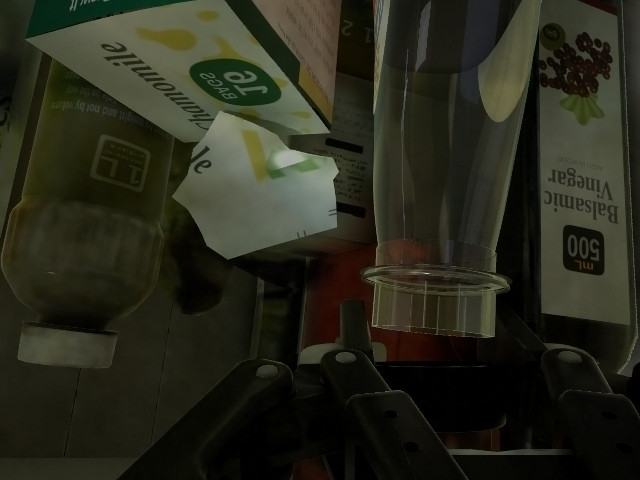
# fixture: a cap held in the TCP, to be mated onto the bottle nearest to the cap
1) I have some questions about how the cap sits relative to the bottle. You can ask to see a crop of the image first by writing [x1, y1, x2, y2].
[310, 260, 530, 480]
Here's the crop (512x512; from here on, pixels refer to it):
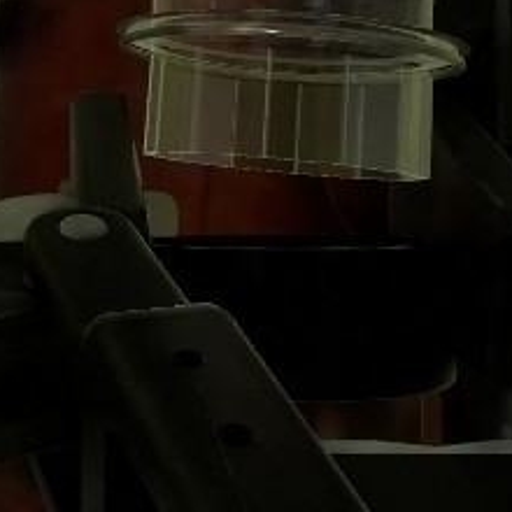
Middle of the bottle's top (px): [280, 166]
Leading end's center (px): [280, 239]
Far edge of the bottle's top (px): [280, 172]
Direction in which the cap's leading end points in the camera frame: [0.00, -0.98, 0.19]
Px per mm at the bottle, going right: 8.3
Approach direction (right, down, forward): [0.10, -0.97, 0.20]
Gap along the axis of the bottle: 8.9 mm
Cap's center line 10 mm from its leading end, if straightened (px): [275, 323]
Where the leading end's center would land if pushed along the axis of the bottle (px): [284, 167]
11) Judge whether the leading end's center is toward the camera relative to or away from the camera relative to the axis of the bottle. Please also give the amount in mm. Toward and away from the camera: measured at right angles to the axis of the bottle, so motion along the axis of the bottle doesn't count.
Unclear from this view: probably between 8.0 mm toward and 16.0 mm away. A closer look or another angle would help.
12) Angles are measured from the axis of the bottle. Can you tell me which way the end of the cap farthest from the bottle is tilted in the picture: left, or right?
Right
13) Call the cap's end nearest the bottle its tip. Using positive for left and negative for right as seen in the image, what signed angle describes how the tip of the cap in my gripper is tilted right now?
5°
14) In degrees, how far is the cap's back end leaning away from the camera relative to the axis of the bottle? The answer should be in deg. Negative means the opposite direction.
+2
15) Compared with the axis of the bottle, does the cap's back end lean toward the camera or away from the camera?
Away
